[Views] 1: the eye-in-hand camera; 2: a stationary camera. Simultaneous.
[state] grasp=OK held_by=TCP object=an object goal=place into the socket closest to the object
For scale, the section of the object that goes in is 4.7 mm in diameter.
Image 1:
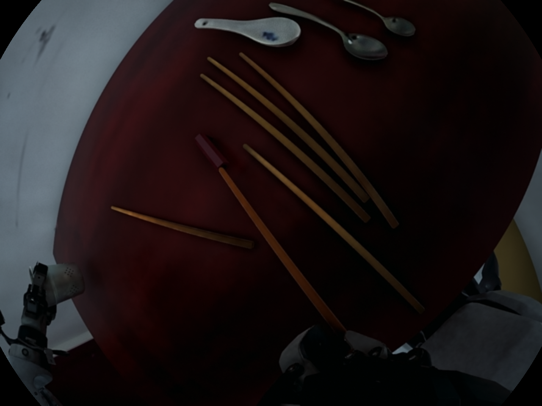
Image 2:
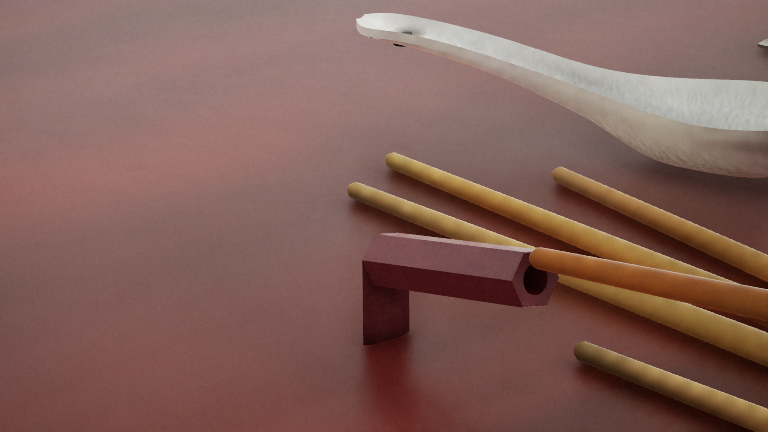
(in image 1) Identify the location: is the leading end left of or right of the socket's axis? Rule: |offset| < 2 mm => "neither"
Left
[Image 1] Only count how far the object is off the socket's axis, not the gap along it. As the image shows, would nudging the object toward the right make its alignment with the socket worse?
No
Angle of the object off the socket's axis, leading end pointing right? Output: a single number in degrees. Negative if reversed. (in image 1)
3
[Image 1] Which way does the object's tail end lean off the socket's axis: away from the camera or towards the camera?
Away
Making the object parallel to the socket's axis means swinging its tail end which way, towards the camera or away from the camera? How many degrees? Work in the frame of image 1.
3 degrees towards
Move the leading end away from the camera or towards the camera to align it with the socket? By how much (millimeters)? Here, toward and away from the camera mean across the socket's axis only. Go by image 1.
4 mm away
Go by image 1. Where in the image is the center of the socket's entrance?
[223, 167]
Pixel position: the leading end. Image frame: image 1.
[220, 168]
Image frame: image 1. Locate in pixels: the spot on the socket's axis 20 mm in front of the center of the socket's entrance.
[235, 182]
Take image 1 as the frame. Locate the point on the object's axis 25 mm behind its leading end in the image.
[235, 190]
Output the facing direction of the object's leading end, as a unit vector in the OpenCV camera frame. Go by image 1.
[-0.58, -0.75, 0.32]
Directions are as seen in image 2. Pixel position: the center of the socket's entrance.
[535, 279]
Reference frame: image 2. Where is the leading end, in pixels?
[535, 257]
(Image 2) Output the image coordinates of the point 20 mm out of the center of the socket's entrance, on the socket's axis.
[605, 288]
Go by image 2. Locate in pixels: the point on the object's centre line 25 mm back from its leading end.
[618, 274]
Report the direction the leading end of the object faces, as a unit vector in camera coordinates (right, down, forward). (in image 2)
[-0.56, -0.11, 0.82]
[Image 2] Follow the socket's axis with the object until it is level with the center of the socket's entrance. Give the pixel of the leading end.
[528, 256]
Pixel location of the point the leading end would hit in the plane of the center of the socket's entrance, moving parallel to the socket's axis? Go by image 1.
[219, 167]
